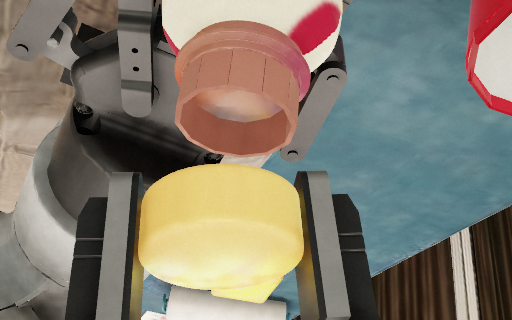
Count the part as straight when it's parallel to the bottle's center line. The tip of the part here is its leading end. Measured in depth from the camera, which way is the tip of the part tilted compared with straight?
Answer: Away from the camera
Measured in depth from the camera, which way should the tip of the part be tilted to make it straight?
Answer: Toward the camera
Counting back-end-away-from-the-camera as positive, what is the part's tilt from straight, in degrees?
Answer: -2 degrees
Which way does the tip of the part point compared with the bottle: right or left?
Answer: Left
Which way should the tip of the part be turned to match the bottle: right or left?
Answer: Right
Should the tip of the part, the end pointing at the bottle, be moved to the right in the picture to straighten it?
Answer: Yes
